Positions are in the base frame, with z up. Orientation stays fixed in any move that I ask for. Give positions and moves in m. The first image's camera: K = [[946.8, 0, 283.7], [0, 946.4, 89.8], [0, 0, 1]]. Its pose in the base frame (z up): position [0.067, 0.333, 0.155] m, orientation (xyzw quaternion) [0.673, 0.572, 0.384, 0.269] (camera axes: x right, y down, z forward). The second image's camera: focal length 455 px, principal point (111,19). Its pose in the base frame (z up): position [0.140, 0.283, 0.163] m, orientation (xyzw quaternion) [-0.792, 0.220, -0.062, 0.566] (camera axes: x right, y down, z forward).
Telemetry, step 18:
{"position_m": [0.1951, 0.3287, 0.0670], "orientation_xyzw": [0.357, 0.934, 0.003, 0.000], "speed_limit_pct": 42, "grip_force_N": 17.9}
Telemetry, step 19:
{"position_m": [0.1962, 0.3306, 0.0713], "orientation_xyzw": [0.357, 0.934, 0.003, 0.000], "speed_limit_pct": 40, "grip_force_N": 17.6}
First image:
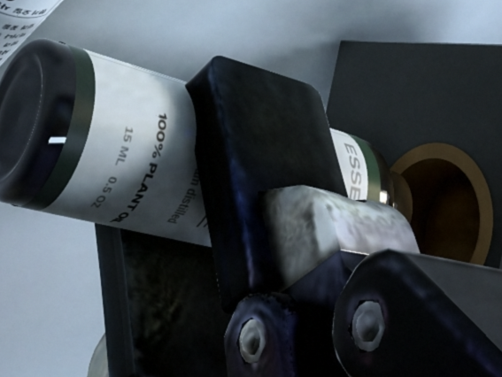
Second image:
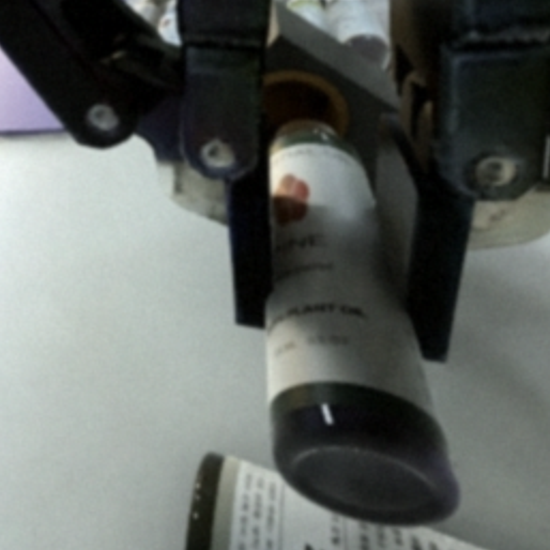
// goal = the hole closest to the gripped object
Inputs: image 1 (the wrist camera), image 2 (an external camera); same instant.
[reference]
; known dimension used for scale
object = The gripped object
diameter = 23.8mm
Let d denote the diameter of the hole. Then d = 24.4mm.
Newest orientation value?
[0.357, 0.934, 0.003, 0.000]
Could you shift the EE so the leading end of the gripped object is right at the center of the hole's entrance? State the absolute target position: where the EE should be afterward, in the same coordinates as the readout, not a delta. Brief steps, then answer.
Now at [0.1962, 0.3306, 0.0713]
Move by [0.0025, 0.0079, 0.0029]
x: 0.1962 + 0.0025 = 0.1987
y: 0.3306 + 0.0079 = 0.3385
z: 0.0713 + 0.0029 = 0.0742
Answer: [0.1987, 0.3385, 0.0742]
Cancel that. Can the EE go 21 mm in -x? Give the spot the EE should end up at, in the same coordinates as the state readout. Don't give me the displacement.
[0.1752, 0.3306, 0.0713]
